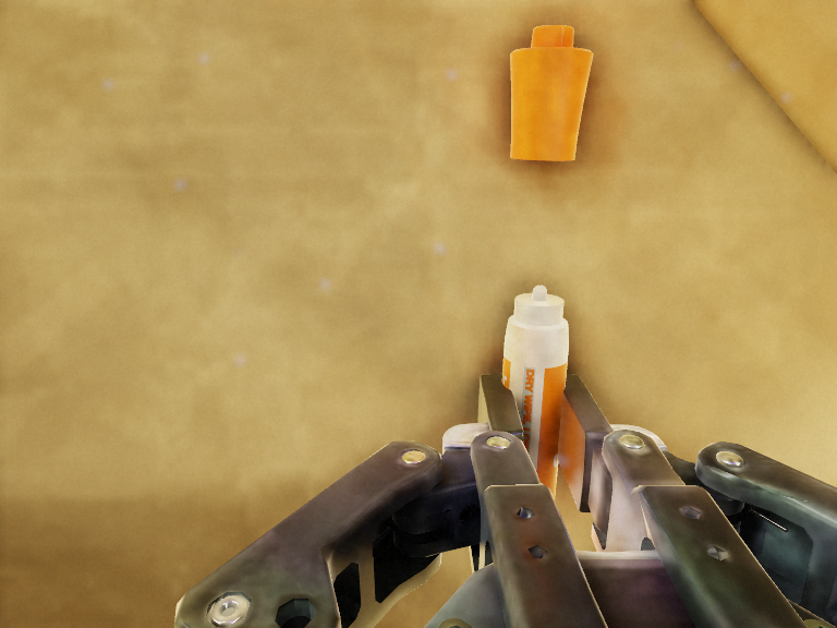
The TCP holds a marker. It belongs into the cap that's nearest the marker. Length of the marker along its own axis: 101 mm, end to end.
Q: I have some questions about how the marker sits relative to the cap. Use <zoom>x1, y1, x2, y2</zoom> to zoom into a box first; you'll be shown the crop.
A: <zoom>330, 40, 690, 400</zoom>
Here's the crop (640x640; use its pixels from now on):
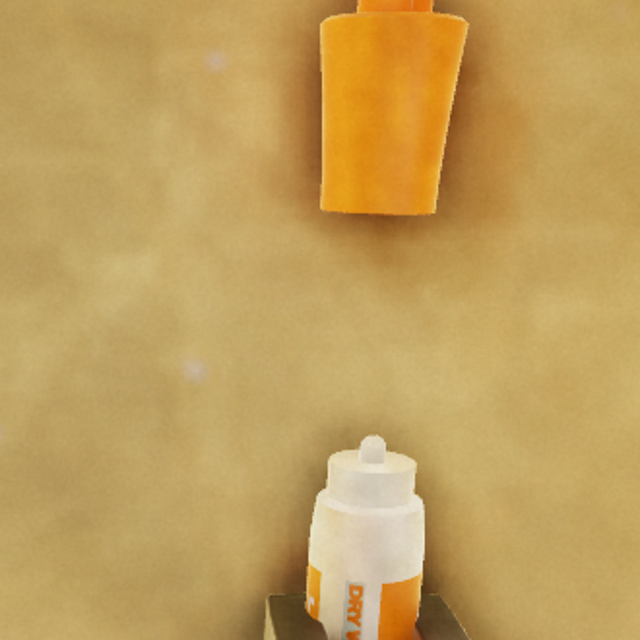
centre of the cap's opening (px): [377, 210]
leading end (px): [374, 435]
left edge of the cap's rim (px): [325, 208]
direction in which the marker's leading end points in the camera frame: [0.01, -0.95, -0.31]
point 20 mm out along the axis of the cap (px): [364, 354]
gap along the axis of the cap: 32.0 mm
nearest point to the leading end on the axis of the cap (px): [357, 434]
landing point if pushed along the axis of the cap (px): [395, 210]
